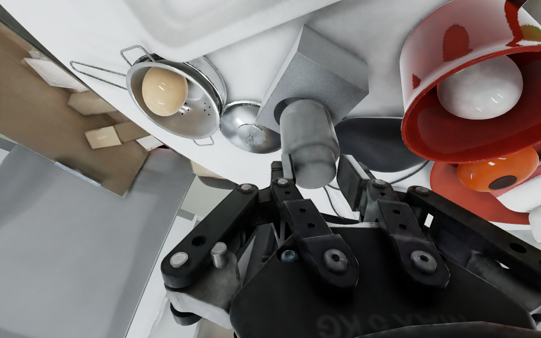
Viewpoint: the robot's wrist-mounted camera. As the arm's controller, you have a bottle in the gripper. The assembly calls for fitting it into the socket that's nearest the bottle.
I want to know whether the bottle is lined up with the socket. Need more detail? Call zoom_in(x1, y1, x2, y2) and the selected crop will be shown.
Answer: zoom_in(240, 30, 400, 190)
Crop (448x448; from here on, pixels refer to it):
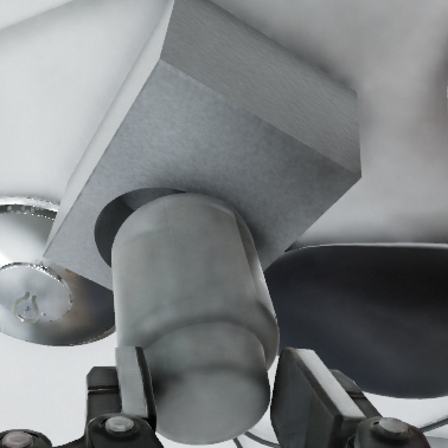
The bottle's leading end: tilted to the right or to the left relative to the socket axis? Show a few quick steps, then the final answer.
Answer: Leading end at (179, 249)
50 mm back along its center line: (199, 349)
If it were straight, that would be at (158, 371)
The difference has a component of 34.7 px to the right
At about 3.7 px/mm, that's 34.7 / 3.7 = 9.4 mm
Its back end leans asin(9.4 / 50) = 11° that way, so its leading end points to the left
So: left
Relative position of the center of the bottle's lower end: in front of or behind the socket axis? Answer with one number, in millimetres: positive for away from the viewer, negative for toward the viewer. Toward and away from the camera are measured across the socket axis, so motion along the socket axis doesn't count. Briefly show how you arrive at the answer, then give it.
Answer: Leading end at (179, 249), socket at (161, 241)
Gap along the axis ≈ 5.8 mm
Pushed straight in, it lands at (182, 237)
Its miss has a component of 6.7 px toward the viewer
Scale that way ≈ 2.34 px/mm
Offset = 6.7 / 2.34 = 2.9 mm
So: -2.9
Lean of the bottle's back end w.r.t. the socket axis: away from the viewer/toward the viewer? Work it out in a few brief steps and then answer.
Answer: Leading end at (179, 249)
50 mm back along its center line: (199, 349)
If it were straight, that would be at (158, 371)
The difference has a component of 23.4 px toward the viewer
At about 2.29 px/mm, that's 23.4 / 2.29 = 10.2 mm
Its back end leans asin(10.2 / 50) = 12° that way, so its leading end points away from the viewer
So: toward
